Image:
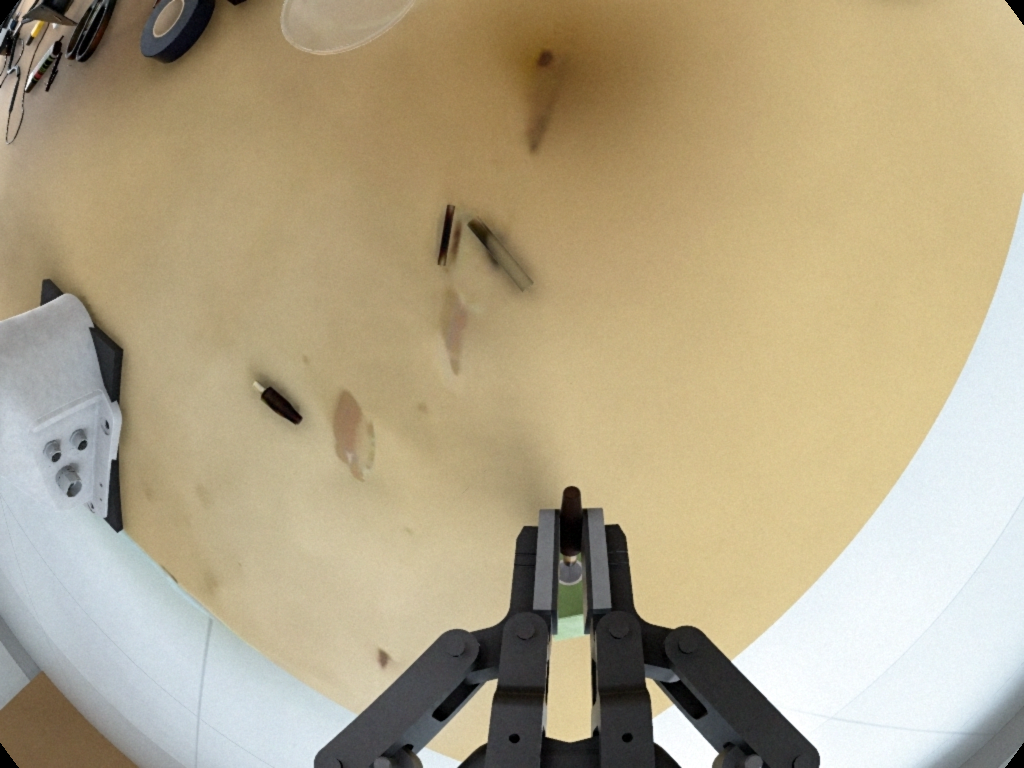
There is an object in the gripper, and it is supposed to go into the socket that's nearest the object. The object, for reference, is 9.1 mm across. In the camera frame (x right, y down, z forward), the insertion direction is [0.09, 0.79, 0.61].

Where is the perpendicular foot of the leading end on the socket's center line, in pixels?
(569, 543)

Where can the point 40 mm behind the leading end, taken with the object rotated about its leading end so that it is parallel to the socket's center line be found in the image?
(571, 499)

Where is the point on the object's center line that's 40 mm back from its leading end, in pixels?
(571, 498)

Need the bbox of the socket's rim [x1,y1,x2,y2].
[556, 560, 581, 582]

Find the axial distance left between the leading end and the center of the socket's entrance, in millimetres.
24.1 mm

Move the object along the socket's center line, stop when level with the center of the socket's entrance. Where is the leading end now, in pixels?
(568, 587)

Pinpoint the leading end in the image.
(569, 561)

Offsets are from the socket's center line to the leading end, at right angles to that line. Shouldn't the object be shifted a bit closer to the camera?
No

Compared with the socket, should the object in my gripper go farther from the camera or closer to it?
It should go farther from the camera.

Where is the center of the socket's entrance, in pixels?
(568, 571)

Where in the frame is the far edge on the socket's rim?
(569, 560)

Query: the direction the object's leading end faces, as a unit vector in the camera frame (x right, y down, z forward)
[0.09, 0.80, 0.60]

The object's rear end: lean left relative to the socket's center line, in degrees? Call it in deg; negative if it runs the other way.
0
